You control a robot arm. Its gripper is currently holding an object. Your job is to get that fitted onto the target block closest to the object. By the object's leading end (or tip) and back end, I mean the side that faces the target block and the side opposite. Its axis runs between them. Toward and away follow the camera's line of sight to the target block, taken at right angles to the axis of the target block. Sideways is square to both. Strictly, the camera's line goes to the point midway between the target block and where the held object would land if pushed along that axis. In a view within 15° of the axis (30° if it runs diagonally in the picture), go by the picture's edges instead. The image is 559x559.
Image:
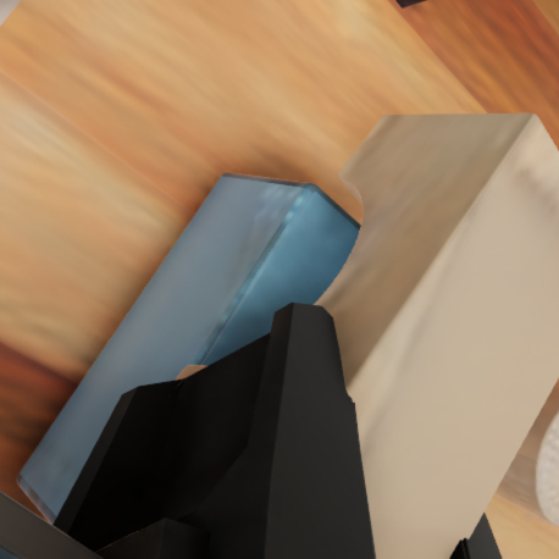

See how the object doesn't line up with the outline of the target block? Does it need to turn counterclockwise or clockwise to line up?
counterclockwise

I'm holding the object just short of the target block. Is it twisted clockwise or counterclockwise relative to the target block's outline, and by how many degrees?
Clockwise, 7 degrees.

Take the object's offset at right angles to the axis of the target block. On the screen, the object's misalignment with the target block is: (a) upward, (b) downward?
(a) upward

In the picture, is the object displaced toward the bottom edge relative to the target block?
No

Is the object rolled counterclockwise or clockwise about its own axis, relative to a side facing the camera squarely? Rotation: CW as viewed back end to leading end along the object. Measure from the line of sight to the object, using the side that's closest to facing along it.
Clockwise

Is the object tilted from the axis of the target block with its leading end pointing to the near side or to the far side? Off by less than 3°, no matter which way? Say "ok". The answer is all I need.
ok

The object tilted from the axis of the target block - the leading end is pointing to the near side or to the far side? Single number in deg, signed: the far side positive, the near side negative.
0
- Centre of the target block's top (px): (271, 398)
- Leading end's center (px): (316, 332)
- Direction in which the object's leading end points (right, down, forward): [-0.65, -0.04, 0.76]
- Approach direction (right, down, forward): [-0.63, -0.06, 0.77]
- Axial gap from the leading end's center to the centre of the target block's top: 5.1 mm
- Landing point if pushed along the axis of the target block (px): (297, 325)
